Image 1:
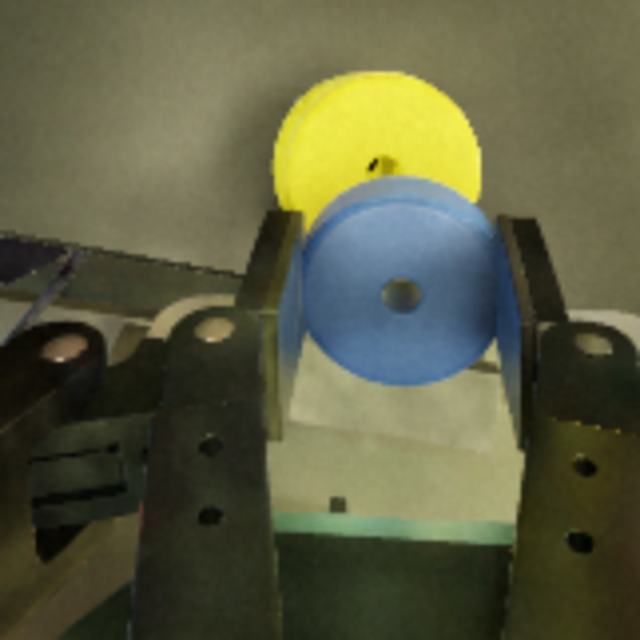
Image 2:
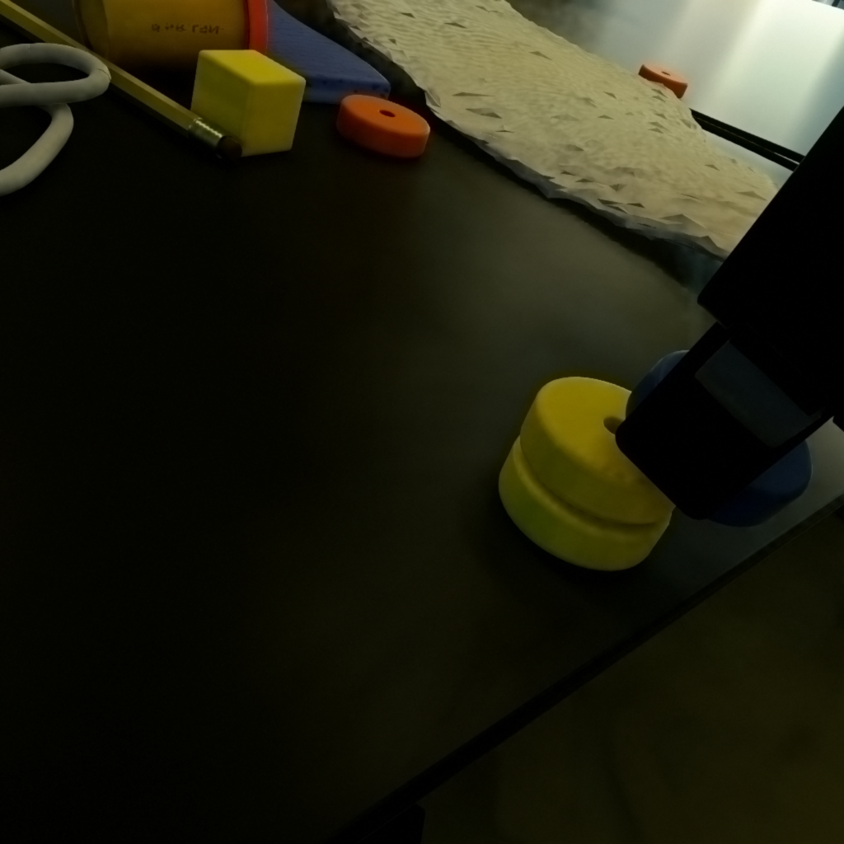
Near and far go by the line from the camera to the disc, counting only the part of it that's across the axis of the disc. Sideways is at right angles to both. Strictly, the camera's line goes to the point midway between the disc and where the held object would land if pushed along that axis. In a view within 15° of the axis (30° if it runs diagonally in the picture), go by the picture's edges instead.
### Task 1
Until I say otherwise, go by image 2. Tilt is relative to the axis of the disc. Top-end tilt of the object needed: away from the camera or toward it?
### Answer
The top end needs tilting 7° away from the camera.
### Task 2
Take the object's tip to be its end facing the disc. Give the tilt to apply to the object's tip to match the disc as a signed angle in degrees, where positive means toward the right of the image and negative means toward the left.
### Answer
+11°
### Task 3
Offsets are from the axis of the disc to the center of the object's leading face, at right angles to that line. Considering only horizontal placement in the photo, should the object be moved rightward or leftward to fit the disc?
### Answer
It should be moved leftward.
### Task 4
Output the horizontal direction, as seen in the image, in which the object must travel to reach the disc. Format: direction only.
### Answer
left
